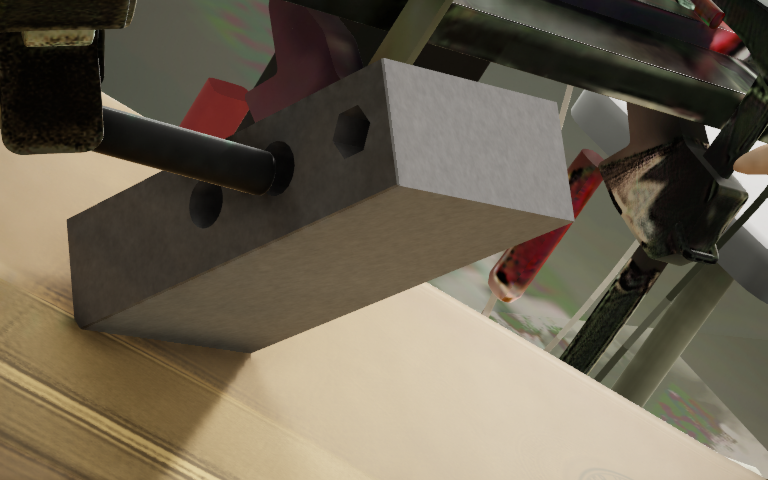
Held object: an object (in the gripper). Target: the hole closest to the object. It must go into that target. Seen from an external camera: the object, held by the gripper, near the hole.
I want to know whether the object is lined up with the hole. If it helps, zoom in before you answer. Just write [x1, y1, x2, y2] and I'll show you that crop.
[120, 50, 320, 250]
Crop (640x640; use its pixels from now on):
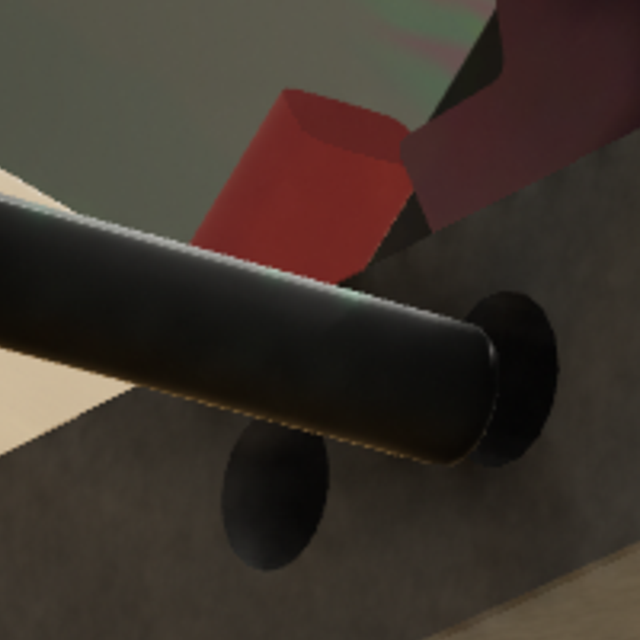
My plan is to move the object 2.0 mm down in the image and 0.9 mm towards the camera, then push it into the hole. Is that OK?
No. That move goes the wrong way. Swing the object's back end 4 degrees down in the image and 16 degrees towards the camera, pivoting on its leading end. Shift the object 2.0 mm up in the image and 0.9 mm towards the camera. Then push it straight in.
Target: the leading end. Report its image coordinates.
(474, 401)
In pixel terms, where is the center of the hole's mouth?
(499, 378)
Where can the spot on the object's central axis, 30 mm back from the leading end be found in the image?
(105, 299)
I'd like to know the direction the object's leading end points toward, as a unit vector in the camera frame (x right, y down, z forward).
[0.86, 0.23, 0.46]
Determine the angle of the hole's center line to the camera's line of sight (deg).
50 degrees
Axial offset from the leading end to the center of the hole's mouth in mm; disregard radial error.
1.1 mm
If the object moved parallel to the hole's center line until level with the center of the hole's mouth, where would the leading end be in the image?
(486, 403)
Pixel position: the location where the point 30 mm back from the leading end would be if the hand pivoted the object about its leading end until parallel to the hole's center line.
(155, 337)
